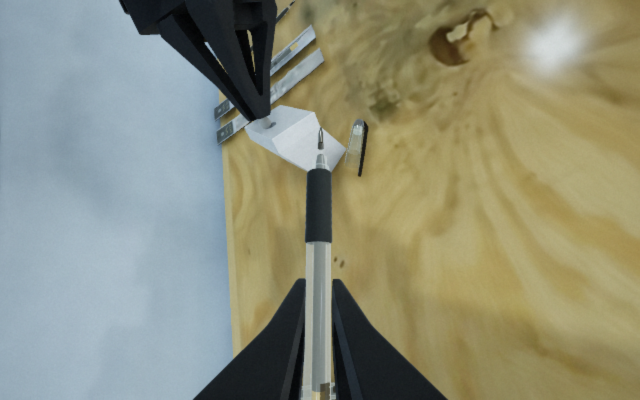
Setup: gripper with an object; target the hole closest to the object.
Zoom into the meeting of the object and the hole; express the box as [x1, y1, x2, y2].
[220, 60, 320, 160]
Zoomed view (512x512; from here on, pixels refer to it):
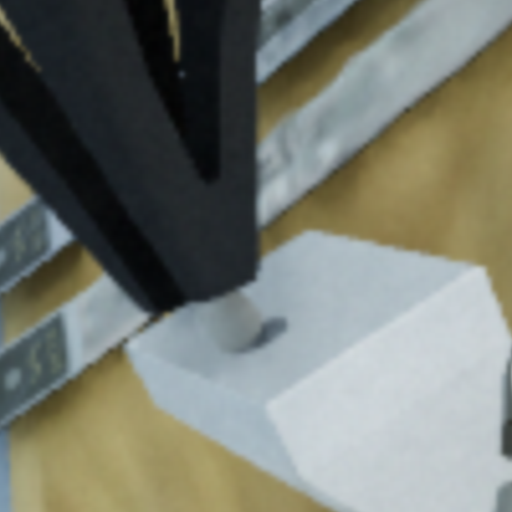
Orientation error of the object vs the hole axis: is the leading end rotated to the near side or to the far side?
far side
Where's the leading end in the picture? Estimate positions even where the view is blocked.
(240, 331)
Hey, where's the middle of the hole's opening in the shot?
(257, 336)
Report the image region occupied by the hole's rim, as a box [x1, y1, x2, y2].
[226, 318, 288, 354]
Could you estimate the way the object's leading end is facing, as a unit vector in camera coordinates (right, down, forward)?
[0.43, 0.52, 0.74]
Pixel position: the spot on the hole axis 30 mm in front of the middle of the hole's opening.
(164, 150)
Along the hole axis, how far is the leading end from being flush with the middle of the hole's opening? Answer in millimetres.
1.7 mm
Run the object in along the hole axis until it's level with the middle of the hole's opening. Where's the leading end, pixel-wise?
(245, 341)
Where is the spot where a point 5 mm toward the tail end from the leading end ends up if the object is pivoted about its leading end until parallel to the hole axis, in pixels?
(225, 302)
